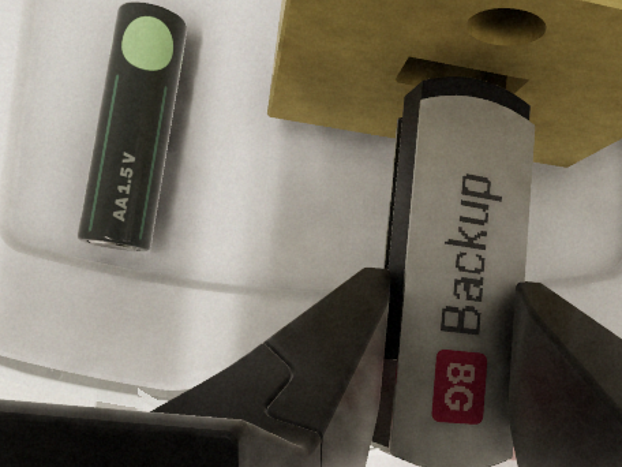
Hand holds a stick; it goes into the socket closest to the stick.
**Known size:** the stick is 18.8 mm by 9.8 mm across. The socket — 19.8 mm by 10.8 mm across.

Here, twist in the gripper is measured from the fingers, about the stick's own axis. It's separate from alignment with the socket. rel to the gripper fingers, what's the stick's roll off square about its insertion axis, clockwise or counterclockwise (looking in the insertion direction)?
clockwise
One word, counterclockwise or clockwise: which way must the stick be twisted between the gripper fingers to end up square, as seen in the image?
counterclockwise
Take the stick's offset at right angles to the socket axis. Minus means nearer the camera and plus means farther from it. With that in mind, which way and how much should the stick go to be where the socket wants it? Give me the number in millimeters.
+5.5 mm
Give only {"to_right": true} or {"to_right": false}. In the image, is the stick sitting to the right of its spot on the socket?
{"to_right": true}
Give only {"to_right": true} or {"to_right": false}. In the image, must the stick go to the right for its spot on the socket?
{"to_right": false}
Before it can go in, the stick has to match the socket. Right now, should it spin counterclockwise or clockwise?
counterclockwise
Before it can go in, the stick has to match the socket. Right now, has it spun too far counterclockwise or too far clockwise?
clockwise
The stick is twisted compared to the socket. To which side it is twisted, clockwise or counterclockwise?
Clockwise
